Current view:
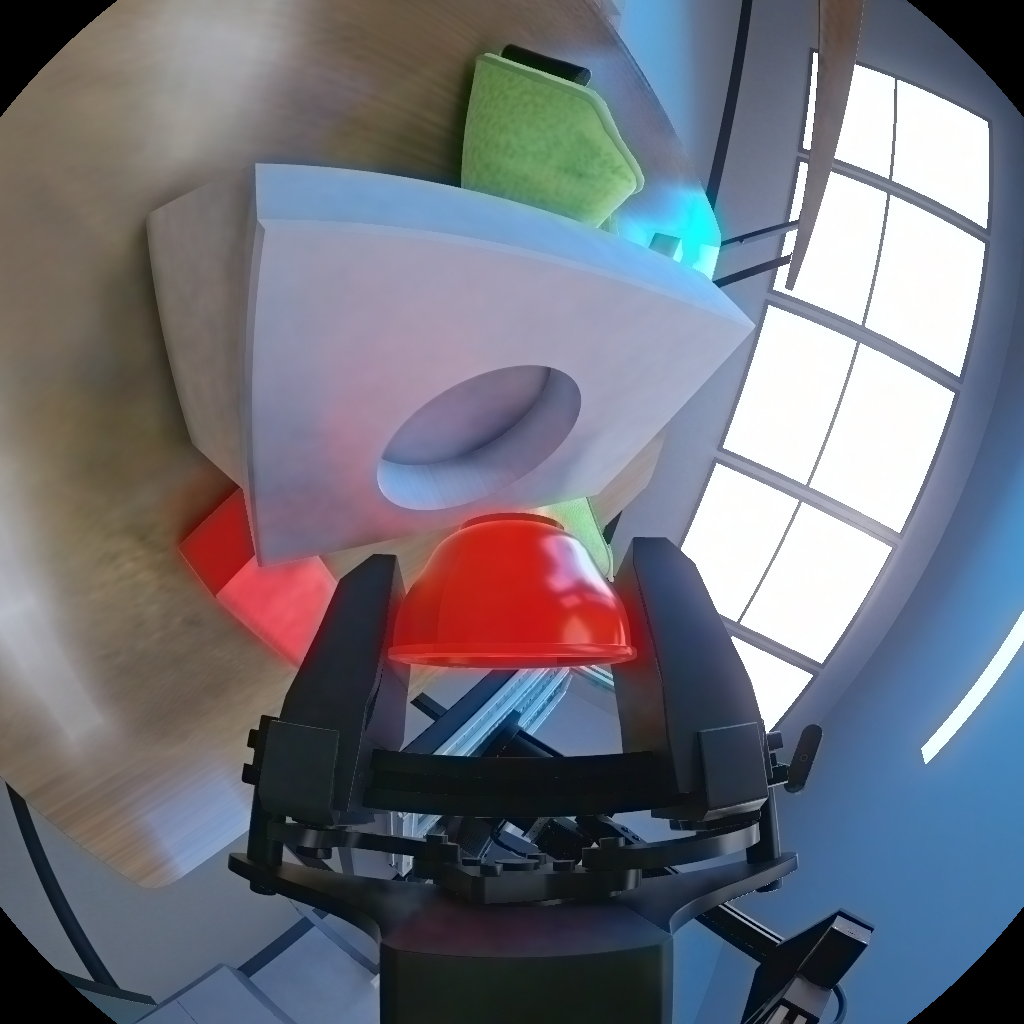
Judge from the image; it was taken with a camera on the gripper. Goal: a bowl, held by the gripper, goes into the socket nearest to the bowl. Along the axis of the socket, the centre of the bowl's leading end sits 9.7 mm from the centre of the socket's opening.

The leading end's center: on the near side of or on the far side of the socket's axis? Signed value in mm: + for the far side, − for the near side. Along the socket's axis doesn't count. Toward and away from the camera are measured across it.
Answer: +19.4
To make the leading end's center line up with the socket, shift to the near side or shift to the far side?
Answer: near side
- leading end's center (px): (511, 532)
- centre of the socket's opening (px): (484, 447)
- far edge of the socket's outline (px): (503, 488)
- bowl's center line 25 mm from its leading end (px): (512, 654)
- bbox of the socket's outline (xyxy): [377, 365, 580, 510]
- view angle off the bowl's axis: 70.1°
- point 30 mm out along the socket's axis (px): (565, 601)
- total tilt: 25.6°
